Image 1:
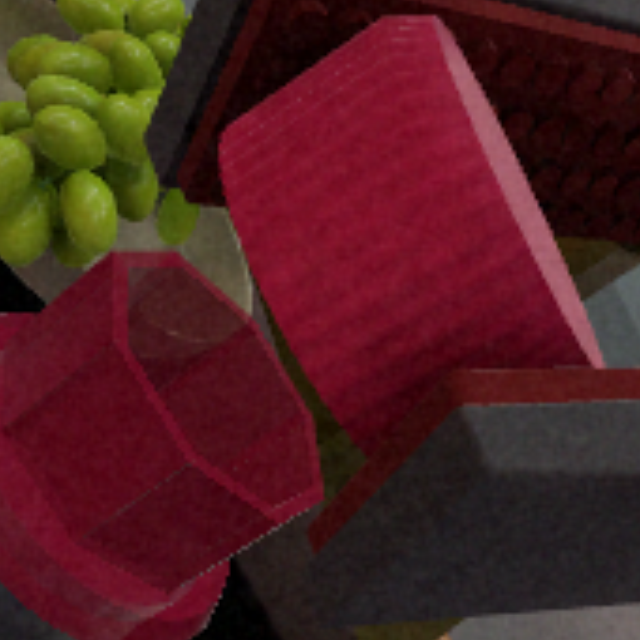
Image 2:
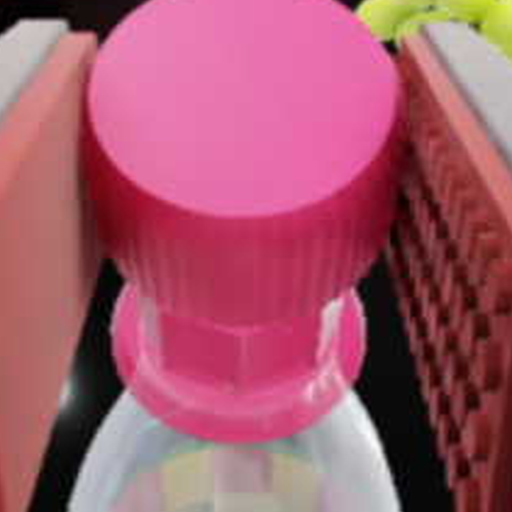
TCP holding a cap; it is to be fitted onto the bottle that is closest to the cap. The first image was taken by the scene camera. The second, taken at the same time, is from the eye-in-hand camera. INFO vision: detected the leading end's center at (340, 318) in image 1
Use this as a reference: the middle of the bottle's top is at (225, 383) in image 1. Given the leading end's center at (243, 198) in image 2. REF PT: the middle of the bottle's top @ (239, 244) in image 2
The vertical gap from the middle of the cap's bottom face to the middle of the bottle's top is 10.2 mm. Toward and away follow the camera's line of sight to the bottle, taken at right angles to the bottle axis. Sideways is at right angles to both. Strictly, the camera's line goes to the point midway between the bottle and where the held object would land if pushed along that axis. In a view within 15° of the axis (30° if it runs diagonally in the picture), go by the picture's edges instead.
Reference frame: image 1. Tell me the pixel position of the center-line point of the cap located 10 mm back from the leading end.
(453, 250)
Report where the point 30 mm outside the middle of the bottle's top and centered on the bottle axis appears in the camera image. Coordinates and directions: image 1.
(553, 146)
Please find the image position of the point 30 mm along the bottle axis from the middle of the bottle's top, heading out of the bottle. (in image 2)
(242, 20)
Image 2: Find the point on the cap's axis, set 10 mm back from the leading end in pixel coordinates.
(242, 133)
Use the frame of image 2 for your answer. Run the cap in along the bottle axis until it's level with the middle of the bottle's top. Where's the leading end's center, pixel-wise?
(242, 261)
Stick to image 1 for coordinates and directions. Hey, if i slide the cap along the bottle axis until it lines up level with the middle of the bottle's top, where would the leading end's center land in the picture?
(242, 387)
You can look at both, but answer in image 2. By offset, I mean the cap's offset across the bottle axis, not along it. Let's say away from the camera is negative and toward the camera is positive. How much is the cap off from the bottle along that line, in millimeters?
+2.4 mm
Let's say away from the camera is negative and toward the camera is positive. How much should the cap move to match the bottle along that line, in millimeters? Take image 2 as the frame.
-2.4 mm
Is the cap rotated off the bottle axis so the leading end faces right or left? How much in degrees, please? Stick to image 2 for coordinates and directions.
1.1° right
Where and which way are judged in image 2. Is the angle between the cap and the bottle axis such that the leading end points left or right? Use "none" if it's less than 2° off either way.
none
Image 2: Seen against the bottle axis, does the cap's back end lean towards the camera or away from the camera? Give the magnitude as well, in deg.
6.4° towards
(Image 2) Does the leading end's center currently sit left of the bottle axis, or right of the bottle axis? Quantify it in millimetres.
0.3 mm right
